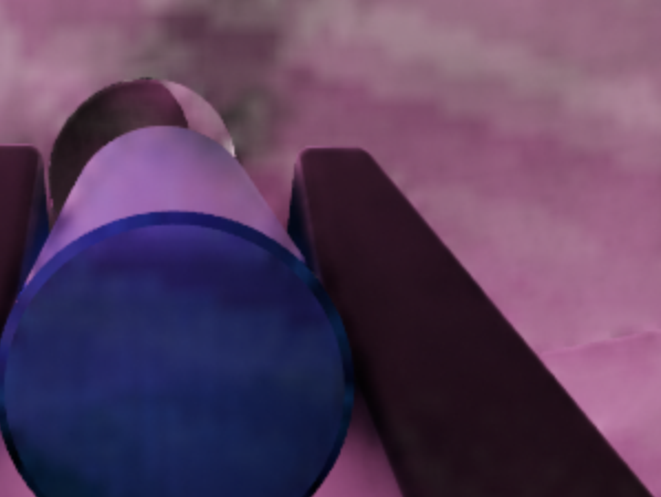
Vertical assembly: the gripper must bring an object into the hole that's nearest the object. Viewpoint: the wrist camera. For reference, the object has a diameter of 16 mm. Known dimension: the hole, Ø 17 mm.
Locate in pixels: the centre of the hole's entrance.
(144, 175)

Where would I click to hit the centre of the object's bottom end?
(163, 219)

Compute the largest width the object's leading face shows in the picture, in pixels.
189 px

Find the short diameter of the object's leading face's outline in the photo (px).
185 px

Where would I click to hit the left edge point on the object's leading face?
(68, 221)

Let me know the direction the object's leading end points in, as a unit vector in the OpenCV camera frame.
[0.00, -0.14, 0.99]

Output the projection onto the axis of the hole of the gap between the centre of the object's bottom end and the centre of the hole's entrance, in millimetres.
6.8 mm

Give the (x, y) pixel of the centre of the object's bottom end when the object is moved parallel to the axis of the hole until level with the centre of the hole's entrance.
(142, 203)

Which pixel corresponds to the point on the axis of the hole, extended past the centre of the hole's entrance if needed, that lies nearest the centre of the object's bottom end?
(165, 189)

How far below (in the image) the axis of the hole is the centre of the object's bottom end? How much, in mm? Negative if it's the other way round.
+2.6

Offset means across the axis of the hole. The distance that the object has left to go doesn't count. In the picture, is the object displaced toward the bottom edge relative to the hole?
Yes

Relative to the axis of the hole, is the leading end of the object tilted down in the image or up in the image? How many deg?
down, 4.0°

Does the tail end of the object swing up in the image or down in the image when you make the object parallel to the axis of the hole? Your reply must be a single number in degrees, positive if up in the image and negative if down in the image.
-4.0

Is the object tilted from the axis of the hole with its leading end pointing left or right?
right

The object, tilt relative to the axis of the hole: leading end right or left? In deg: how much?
right, 15.4°
